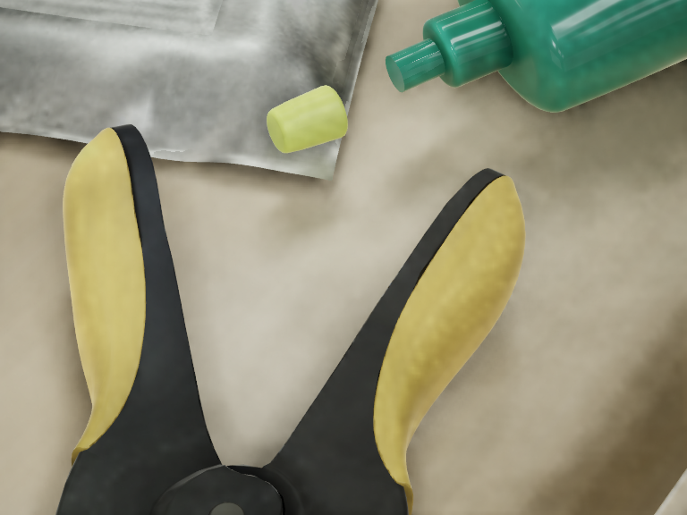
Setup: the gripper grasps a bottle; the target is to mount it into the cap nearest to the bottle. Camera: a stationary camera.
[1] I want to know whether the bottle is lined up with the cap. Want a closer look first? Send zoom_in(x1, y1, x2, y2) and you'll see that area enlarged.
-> zoom_in(270, 0, 520, 250)
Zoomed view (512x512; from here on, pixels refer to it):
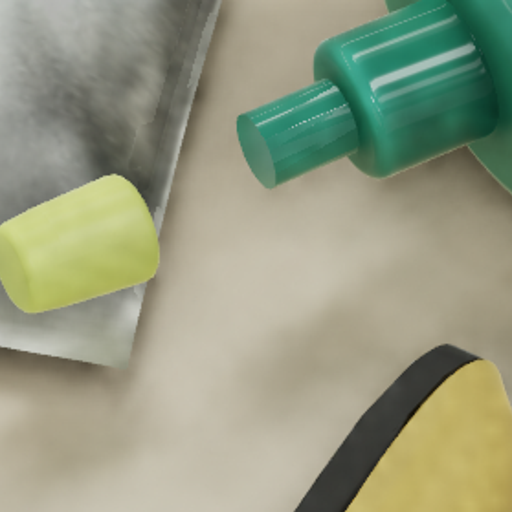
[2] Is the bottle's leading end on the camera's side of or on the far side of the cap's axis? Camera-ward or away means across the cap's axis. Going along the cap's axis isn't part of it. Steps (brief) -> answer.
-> Leading end at (255, 151), cap at (135, 225)
Gap along the axis ≈ 14.6 mm
Pushed straight in, it lands at (134, 195)
Its miss has a component of 9.8 px towards the camera
Scale that way ≈ 3.43 px/mm
Offset = 9.8 / 3.43 = 2.9 mm
=> Camera's side
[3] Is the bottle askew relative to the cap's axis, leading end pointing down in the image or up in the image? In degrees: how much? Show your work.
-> Leading end at (255, 151)
20 mm back along its center line: (418, 82)
If it were straight, that would be at (416, 94)
The difference has a component of 10.5 px up in the image
At about 9.29 px/mm, that's 10.5 / 9.29 = 1.1 mm
Its rear end leans asin(1.1 / 20) = 3° that way, so its leading end points down in the image
=> 3° down
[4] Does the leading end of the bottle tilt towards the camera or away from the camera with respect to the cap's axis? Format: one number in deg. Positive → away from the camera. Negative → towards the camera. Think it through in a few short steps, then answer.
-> Leading end at (255, 151)
20 mm back along its center line: (418, 82)
If it were straight, that would be at (416, 94)
The difference has a component of 7.3 px towards the camera
At about 4.08 px/mm, that's 7.3 / 4.08 = 1.8 mm
Its rear end leans asin(1.8 / 20) = 5° that way, so its leading end points away from the camera
=> +5
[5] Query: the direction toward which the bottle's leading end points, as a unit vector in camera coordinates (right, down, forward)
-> [-0.88, 0.40, -0.24]
